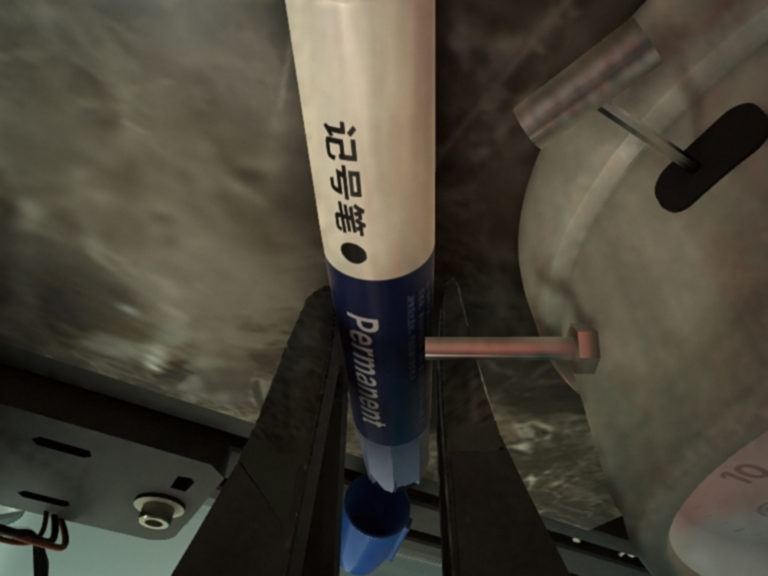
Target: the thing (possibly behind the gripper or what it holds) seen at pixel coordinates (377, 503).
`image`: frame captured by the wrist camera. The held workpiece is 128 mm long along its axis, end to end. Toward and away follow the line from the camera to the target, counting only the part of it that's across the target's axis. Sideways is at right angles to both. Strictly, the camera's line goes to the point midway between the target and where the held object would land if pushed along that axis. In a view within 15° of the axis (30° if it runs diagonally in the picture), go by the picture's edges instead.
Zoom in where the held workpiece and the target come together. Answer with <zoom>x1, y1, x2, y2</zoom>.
<zoom>310, 306, 580, 576</zoom>
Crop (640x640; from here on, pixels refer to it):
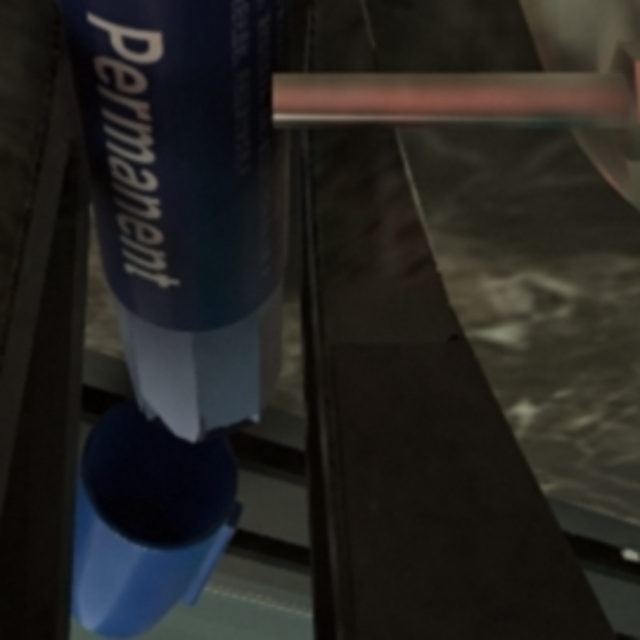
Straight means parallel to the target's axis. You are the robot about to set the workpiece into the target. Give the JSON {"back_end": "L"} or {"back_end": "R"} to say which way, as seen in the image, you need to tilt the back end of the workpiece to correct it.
{"back_end": "R"}
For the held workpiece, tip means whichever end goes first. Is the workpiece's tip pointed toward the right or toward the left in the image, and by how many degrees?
Toward the right, 12.0°
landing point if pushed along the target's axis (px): (172, 446)
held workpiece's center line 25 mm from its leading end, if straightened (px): (253, 252)
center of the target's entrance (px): (160, 468)
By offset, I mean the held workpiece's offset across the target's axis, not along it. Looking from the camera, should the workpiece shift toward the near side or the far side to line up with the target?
Near side
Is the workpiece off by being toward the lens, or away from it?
Away from the lens, 3.4 mm.
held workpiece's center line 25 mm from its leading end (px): (196, 260)
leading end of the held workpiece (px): (204, 369)
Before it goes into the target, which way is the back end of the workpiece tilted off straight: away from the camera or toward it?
The back end is tilted 8.1° toward the camera.
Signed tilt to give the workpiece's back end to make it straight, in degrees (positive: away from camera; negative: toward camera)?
+8.1°
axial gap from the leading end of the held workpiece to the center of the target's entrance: 20.1 mm
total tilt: 14.5°
